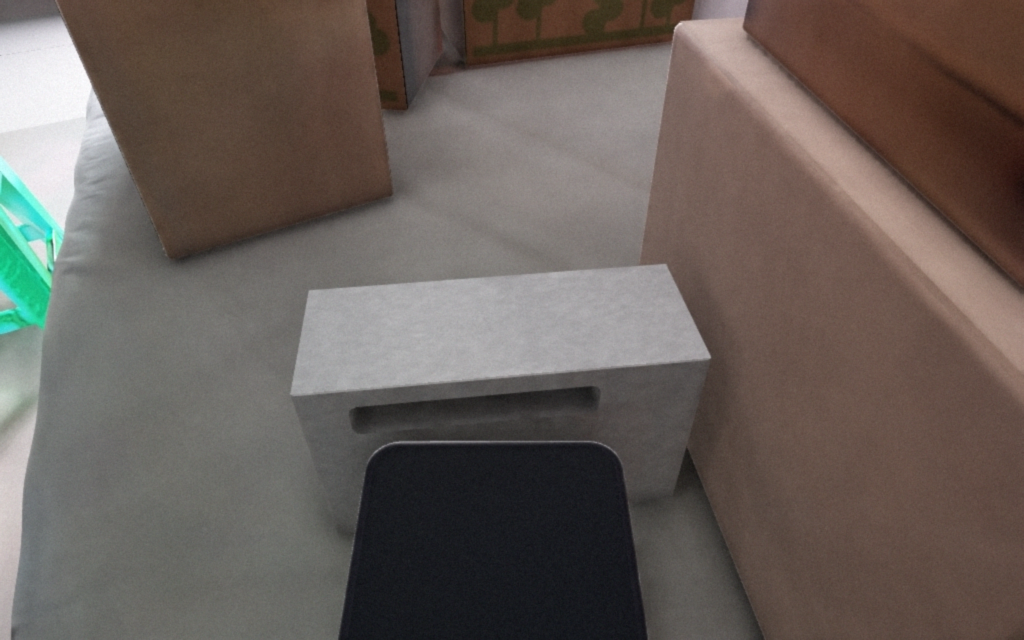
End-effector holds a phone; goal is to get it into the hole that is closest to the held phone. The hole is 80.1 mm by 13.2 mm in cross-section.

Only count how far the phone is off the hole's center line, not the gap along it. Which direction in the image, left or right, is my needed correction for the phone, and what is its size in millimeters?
Left, 4 mm
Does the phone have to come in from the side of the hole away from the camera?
Yes
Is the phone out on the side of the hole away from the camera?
Yes
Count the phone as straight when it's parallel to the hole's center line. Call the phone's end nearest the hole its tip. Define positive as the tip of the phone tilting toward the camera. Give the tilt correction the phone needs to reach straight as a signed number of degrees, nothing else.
-4.3
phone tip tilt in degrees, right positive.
6.1
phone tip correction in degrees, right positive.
-6.1
